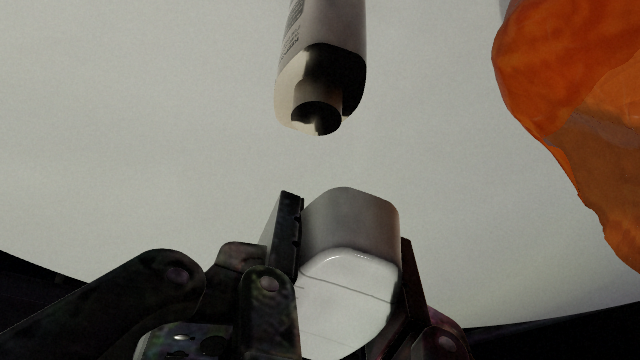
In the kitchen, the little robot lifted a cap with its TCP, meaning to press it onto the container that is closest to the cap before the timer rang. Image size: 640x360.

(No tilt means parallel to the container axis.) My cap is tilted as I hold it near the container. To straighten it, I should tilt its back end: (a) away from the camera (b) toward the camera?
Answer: a
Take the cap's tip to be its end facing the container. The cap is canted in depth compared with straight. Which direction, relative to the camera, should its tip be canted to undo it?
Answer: Toward the camera
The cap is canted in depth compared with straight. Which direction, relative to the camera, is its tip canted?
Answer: Away from the camera
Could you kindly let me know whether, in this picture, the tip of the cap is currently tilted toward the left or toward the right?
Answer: The tip is tilted toward the right.
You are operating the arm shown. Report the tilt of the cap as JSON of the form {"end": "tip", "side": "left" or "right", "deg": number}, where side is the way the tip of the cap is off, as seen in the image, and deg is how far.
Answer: {"end": "tip", "side": "right", "deg": 2}
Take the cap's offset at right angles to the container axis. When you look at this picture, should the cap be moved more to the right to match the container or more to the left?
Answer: left
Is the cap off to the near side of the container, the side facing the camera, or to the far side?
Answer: far
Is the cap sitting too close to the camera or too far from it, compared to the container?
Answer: Too far
